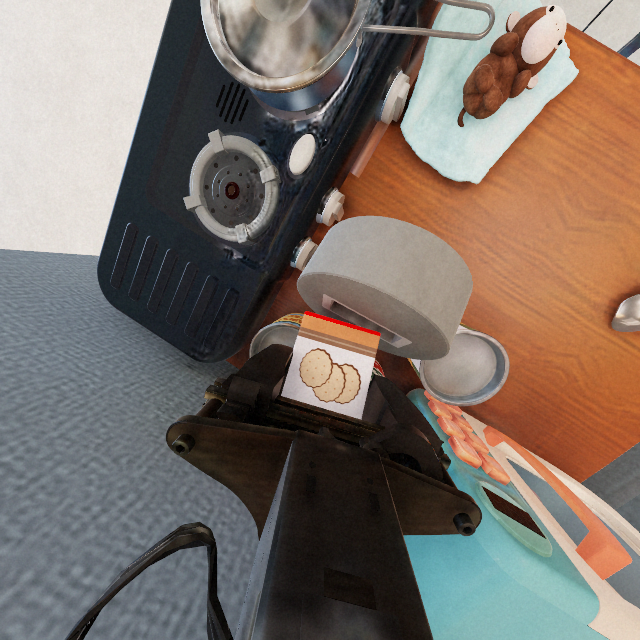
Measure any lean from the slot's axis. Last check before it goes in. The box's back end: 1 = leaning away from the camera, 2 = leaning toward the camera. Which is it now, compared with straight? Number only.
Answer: 1
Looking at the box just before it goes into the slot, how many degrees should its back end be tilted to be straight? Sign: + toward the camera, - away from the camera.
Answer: +3.3°
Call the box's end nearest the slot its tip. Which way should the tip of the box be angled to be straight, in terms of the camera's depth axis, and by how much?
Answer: Away from the camera, 3.3°
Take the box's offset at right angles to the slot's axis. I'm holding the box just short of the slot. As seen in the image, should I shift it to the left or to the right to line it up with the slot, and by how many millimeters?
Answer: To the right, 11.7 mm
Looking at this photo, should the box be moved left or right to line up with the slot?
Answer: It should be moved right.
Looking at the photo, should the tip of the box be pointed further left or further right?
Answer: It should be pointed further right.
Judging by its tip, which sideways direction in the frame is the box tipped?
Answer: Left
